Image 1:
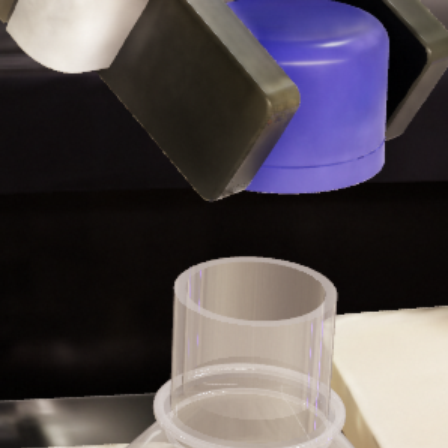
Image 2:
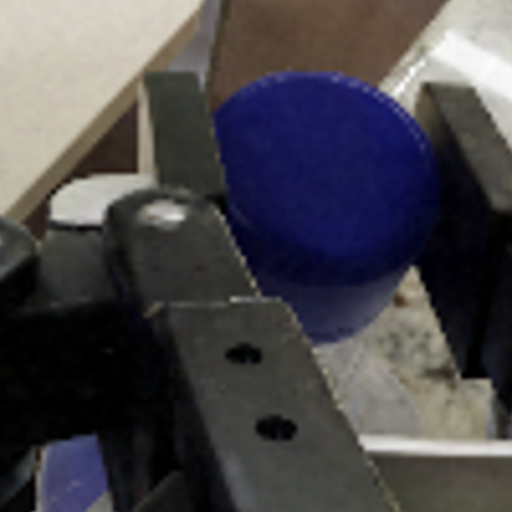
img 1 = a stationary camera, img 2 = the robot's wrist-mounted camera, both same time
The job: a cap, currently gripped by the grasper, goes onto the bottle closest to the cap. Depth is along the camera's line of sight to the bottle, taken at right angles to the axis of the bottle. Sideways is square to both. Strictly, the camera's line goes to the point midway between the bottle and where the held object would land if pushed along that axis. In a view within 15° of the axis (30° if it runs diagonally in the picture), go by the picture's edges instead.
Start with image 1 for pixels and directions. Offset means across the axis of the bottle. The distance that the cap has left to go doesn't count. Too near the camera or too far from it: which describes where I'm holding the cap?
Too far from it.
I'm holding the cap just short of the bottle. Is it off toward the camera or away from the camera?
It's off away from the camera.
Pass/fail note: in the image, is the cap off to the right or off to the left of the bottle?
Off to the right
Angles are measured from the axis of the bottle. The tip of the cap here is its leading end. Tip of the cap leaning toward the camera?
Yes
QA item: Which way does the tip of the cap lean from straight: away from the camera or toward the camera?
The tip leans 3° toward the camera.
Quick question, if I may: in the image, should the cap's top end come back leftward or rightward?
It should come back 3° rightward.
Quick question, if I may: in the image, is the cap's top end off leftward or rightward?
It is off 3° leftward.
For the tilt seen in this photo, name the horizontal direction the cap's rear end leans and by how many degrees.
Left, 3°
